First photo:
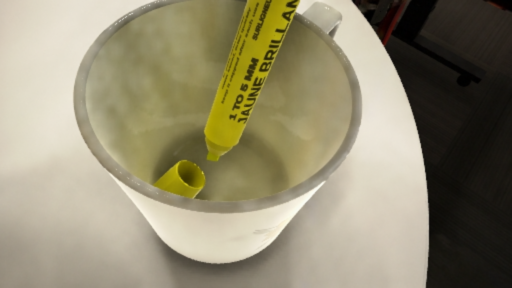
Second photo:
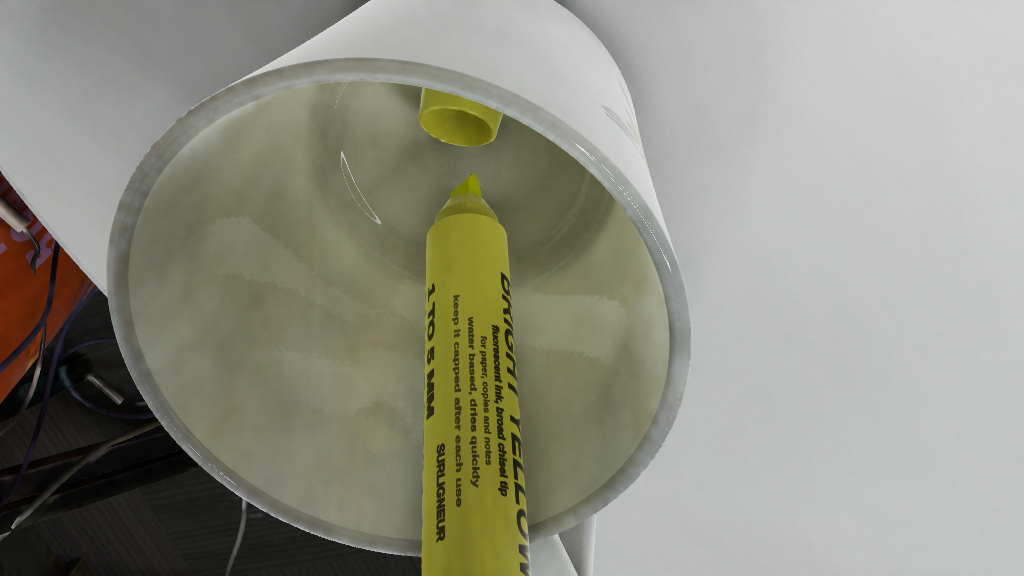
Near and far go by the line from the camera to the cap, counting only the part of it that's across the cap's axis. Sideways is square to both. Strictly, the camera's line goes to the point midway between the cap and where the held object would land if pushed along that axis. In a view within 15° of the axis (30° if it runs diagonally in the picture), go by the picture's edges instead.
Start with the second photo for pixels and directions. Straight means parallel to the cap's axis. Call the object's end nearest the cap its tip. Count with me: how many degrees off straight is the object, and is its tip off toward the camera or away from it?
18 degrees, away from the camera.
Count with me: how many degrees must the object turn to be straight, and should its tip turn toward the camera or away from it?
18 degrees, toward the camera.
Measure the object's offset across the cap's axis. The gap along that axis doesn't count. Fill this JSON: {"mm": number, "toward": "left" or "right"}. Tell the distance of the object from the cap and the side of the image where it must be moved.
{"mm": 4.2, "toward": "left"}
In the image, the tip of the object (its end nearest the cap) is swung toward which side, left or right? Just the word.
left
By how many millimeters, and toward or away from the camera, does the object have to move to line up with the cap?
7.5 mm toward the camera.
